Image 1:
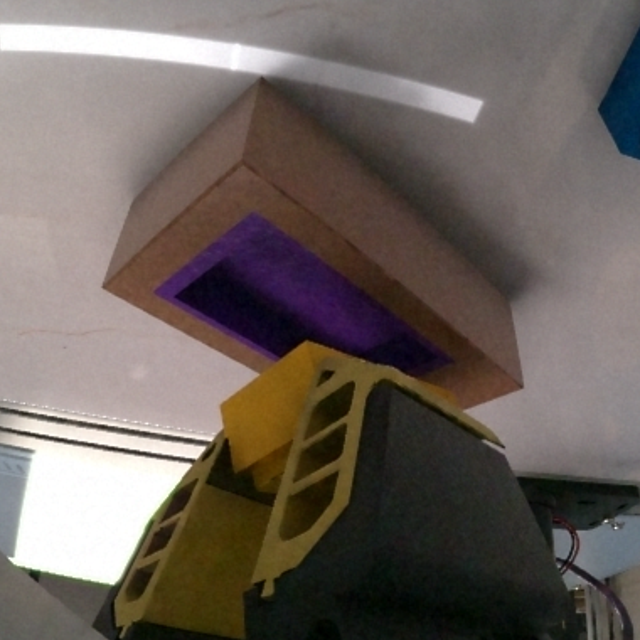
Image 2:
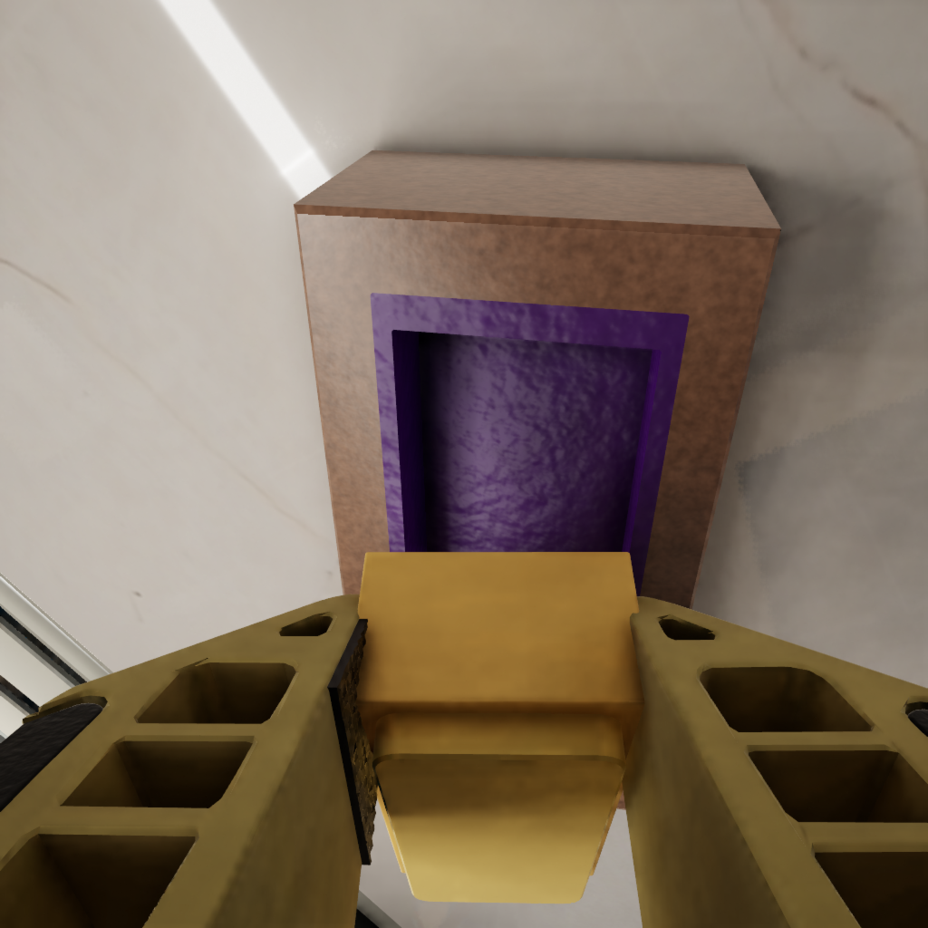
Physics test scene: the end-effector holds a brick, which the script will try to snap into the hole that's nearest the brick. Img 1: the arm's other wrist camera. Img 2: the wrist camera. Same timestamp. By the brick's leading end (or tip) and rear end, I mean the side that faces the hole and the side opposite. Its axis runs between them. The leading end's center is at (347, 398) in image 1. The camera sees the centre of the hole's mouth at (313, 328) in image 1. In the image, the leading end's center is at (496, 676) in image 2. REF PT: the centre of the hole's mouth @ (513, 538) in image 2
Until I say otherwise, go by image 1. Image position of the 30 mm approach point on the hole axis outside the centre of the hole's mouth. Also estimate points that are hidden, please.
(306, 428)

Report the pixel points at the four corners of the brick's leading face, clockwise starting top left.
(218, 404), (306, 339), (453, 391), (374, 436)

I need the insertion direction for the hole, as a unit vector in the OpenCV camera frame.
[0.05, -0.85, 0.53]

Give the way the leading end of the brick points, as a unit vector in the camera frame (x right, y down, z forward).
[-0.22, -0.85, 0.48]

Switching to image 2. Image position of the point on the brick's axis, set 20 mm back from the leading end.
(497, 815)

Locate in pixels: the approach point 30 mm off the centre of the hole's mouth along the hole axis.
(481, 690)

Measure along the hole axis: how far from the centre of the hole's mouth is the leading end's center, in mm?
15.3 mm

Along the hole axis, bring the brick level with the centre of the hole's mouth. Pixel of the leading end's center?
(510, 605)

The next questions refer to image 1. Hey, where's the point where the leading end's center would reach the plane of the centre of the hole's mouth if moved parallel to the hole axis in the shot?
(348, 351)

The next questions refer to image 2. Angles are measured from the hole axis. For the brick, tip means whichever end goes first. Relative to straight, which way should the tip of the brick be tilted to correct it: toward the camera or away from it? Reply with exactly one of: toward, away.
away

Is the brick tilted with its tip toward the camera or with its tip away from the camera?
It's tilted 12° with its tip toward the camera.

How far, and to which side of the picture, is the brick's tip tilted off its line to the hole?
11° to the left

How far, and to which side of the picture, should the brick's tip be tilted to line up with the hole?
11° to the right

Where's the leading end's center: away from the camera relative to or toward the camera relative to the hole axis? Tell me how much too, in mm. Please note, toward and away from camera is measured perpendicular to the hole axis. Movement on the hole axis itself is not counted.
away, 14.5 mm

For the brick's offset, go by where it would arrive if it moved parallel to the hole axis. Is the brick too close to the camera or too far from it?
Too far

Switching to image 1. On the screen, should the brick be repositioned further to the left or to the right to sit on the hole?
It should be repositioned further to the left.

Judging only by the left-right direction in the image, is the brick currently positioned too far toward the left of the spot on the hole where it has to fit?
No
